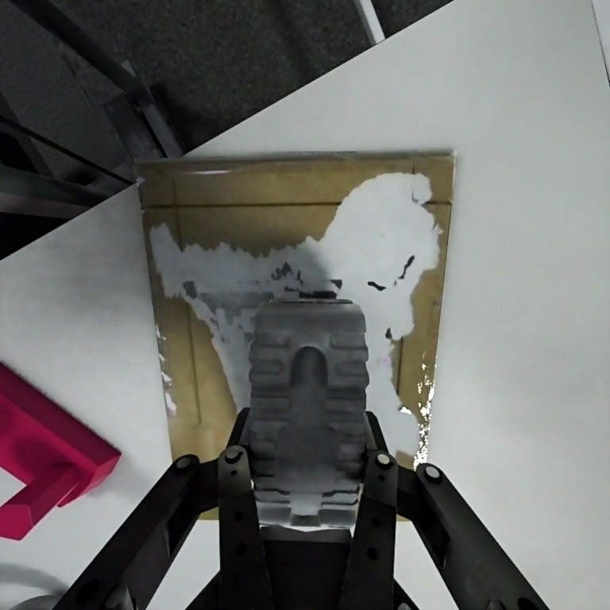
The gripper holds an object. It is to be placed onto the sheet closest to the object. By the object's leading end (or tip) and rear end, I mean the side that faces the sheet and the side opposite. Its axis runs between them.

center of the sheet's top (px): [295, 366]
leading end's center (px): [309, 396]
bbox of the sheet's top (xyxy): [129, 148, 460, 525]
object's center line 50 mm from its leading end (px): [309, 458]
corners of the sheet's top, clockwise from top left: [129, 154], [460, 148], [419, 525], [178, 520]
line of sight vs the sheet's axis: 26°
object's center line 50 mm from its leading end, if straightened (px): [308, 453]
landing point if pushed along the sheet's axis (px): [309, 381]
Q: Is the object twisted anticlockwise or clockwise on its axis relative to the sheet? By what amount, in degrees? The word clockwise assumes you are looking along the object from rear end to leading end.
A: clockwise, 1°
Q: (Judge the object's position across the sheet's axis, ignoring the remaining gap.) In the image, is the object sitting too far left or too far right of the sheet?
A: Right
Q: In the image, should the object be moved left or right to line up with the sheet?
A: Left
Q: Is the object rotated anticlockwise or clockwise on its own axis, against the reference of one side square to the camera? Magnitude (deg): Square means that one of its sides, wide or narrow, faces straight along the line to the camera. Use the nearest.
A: clockwise, 1°
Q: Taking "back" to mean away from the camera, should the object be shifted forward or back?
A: forward
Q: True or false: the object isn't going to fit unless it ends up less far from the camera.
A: True
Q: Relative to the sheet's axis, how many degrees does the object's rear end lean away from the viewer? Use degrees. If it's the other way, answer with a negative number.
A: 4
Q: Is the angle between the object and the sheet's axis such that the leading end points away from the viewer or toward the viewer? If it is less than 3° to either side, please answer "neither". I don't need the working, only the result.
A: toward
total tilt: 4°
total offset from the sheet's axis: 16.5 mm
